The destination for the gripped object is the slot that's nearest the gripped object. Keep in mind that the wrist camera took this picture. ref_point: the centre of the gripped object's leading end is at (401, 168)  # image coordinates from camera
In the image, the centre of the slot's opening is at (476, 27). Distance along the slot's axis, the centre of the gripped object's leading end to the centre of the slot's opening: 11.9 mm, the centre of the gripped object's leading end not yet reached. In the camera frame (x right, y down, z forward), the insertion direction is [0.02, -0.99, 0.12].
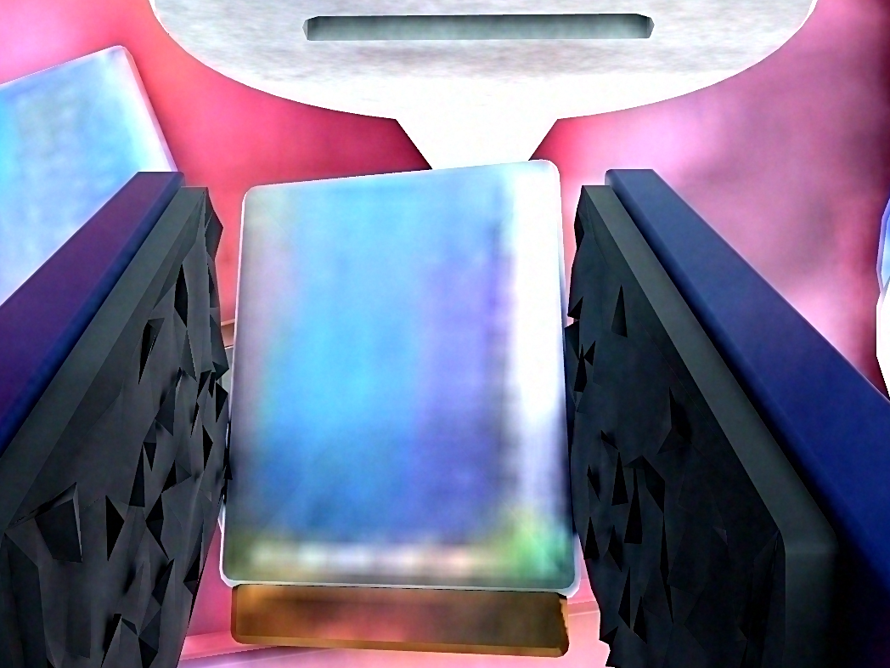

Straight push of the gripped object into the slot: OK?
No. Tilt the gripped object's tail end 11° away from the camera, pivoting on its leading end. Twist it 3° clockwise, as seen from its tail end. Move the gripped object 6.2 mm right and 2.1 mm towards the camera. Then slide it straight in.

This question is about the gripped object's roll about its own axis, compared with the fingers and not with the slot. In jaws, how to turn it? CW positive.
+7°

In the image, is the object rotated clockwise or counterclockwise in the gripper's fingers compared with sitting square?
counterclockwise

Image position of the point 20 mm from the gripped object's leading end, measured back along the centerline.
(401, 390)

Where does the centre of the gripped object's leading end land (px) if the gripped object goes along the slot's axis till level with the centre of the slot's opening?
(404, 36)
